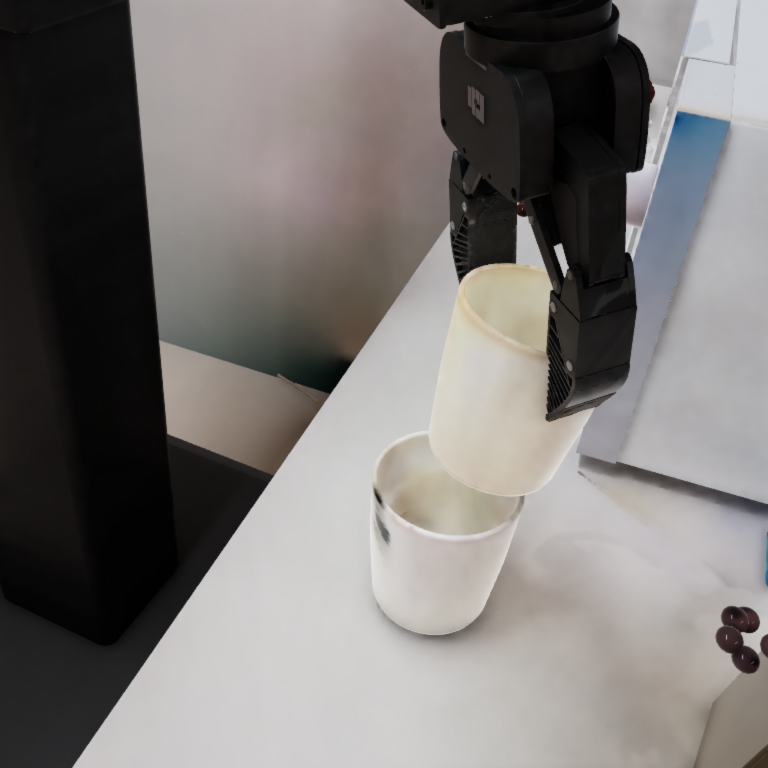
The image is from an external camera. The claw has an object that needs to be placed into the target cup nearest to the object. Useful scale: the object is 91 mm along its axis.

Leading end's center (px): [489, 454]
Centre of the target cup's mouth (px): [448, 480]
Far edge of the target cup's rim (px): [459, 434]
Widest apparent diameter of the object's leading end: 126 px
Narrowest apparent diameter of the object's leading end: 75 px
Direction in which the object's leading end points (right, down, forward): [-0.21, 0.79, 0.58]
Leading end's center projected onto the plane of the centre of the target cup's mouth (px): [484, 477]
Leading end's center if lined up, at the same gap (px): [453, 456]

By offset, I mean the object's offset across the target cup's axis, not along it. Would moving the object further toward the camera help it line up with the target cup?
Yes

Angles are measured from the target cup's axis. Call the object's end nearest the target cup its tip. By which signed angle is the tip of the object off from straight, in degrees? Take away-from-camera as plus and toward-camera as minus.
-4°

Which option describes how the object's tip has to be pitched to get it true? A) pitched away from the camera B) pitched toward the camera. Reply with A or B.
A

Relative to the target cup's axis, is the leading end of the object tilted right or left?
Left

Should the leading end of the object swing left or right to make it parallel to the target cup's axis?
Right
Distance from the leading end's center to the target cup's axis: 19.7 mm
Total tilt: 8°
